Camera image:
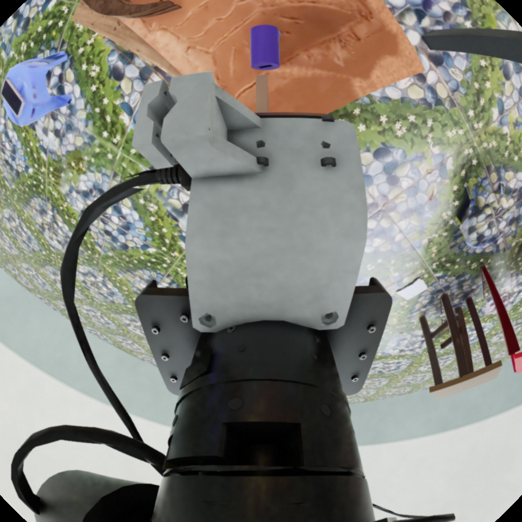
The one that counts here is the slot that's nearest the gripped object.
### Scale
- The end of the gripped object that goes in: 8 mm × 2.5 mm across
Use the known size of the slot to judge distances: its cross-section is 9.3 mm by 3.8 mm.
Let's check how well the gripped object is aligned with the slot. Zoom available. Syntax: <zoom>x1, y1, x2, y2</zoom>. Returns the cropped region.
<zoom>200, 30, 300, 130</zoom>
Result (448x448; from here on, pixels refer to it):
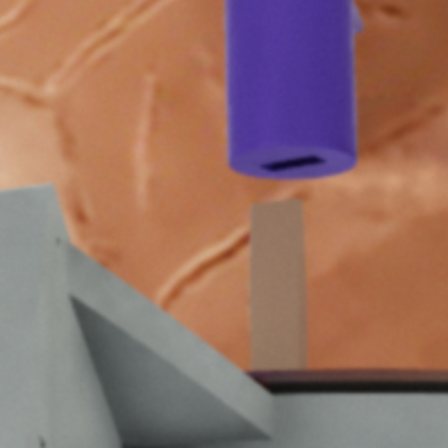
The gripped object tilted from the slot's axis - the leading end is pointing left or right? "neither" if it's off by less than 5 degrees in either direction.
neither
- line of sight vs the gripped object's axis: 74 degrees
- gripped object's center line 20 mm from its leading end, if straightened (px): [278, 334]
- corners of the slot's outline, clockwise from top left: [257, 166], [314, 155], [328, 161], [272, 171]
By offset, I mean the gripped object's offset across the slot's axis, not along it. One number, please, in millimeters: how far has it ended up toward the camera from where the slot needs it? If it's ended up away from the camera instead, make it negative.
+3.9 mm
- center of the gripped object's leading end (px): [276, 201]
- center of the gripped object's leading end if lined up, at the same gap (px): [293, 208]
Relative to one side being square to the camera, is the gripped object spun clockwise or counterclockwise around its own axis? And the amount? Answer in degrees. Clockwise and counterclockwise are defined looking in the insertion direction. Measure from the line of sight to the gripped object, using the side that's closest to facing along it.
counterclockwise, 29 degrees
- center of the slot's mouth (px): [292, 163]
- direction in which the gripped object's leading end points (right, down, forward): [-0.02, -0.88, -0.48]
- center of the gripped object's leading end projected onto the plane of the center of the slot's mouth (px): [274, 156]
